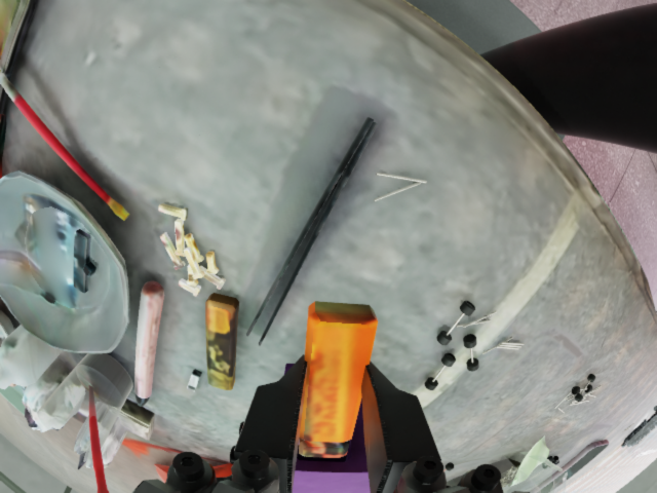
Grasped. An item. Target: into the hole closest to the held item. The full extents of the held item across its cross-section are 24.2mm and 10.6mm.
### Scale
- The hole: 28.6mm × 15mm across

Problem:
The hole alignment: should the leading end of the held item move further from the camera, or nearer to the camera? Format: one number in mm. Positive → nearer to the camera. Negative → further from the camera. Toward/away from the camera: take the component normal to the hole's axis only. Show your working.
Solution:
Leading end at (322, 451), hole at (322, 448)
Gap along the axis ≈ 1.6 mm
Pushed straight in, it lands at (322, 452)
Its miss has a component of 3.9 px nearer to the camera
Scale that way ≈ 1.63 px/mm
Offset = 3.9 / 1.63 = 2.4 mm
=> -2.4

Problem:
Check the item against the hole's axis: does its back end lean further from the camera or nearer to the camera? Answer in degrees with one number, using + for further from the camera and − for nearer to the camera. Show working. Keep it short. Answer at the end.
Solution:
If it were straight, the item would be seen about 29° from end-on
It's seen about 36° from end-on
Its back end leans 36 - 29 = 7° further from the camera, so its leading end points nearer to the camera
=> 7

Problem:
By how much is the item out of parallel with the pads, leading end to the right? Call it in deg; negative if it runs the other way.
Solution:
0

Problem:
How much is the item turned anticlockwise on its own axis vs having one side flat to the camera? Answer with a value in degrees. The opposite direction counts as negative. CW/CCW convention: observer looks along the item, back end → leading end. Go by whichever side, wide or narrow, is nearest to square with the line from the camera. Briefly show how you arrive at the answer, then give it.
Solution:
Across its leading end, its midline runs from (299, 450) to (344, 451)
Square to the camera, that would run from (300, 447) to (344, 454)
So it's rolled about 8° anticlockwise
=> 8

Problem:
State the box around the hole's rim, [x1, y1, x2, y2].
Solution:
[293, 435, 351, 461]

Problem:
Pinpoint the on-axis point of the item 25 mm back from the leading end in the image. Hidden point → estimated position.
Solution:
(327, 420)

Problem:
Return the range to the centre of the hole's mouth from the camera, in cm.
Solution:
16.4 cm

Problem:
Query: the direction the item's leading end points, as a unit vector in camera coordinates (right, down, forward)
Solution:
[-0.10, 0.96, 0.27]

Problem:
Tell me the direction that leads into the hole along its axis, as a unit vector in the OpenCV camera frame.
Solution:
[-0.06, 0.92, 0.39]

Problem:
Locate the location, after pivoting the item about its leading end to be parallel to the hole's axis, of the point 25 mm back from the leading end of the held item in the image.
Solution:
(324, 425)

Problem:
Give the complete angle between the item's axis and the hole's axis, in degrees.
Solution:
7°

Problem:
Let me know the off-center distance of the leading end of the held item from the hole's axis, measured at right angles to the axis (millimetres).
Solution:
2.4 mm
